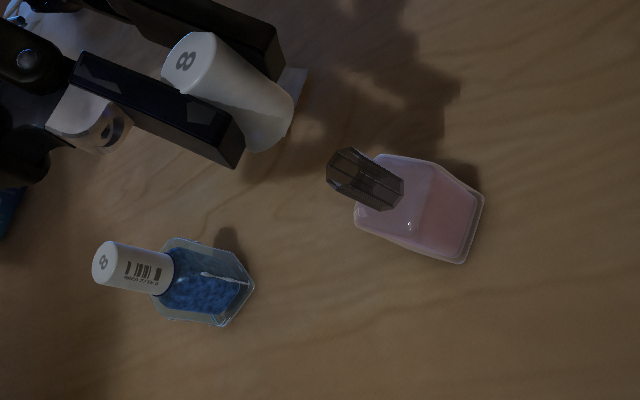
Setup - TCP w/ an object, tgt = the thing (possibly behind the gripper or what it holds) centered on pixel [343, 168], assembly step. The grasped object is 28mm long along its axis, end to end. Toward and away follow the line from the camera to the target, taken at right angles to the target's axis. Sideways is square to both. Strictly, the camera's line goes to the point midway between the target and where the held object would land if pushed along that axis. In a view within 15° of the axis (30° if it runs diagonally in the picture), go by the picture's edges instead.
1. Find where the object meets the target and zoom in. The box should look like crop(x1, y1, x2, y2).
crop(80, 0, 390, 310)
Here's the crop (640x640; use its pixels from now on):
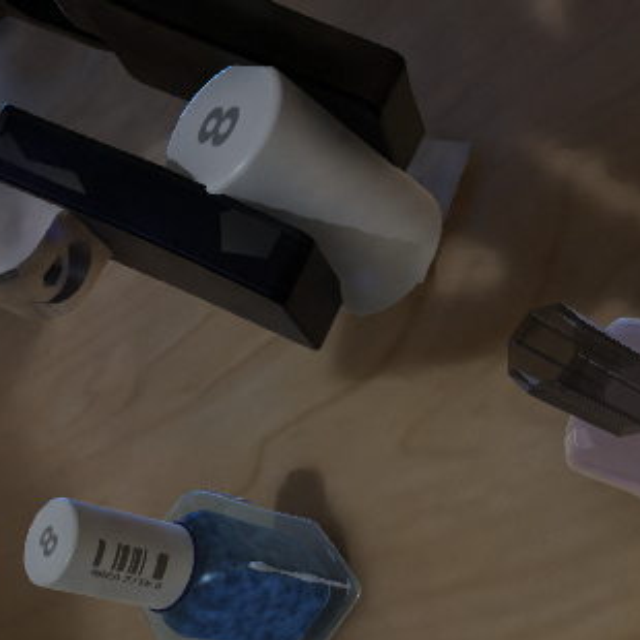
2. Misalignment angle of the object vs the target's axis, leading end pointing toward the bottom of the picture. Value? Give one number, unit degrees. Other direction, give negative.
6
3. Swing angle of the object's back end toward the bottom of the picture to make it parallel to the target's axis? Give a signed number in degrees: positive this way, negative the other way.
6
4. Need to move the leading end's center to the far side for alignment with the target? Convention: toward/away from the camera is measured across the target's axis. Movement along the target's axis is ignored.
no
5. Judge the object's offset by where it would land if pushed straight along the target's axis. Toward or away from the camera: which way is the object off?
Away from the camera
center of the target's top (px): [543, 348]
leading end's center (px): [384, 250]
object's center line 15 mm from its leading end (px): [300, 187]
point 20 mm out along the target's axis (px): [452, 298]
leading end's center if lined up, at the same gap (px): [400, 270]
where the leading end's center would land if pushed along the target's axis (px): [527, 329]
